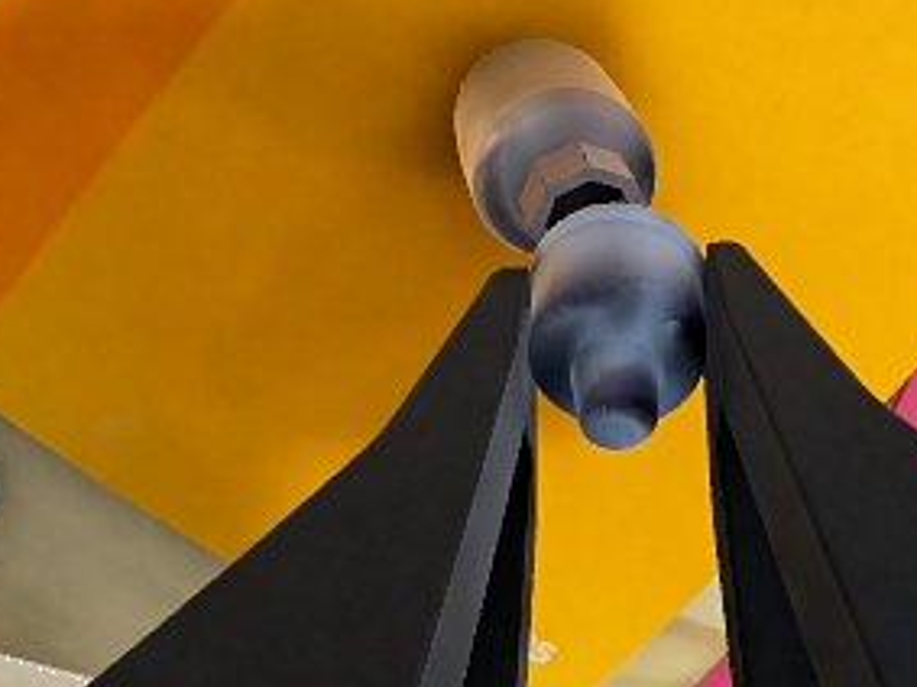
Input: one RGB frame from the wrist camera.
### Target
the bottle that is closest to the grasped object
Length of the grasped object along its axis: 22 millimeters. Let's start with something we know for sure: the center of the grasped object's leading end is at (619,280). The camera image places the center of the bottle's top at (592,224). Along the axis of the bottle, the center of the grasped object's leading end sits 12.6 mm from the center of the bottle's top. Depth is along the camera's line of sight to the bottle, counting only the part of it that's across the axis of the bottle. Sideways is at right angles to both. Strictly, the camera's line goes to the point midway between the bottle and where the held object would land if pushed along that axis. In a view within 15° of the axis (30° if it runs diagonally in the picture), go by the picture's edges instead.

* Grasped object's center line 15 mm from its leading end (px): (619,375)
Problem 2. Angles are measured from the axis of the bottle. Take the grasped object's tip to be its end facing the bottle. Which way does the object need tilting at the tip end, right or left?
Left
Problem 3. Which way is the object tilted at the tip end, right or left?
Right
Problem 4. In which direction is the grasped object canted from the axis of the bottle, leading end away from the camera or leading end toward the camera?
Toward
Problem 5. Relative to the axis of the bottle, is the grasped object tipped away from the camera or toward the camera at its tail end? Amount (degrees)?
2° away
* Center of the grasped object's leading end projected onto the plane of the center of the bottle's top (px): (594,230)
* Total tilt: 14°
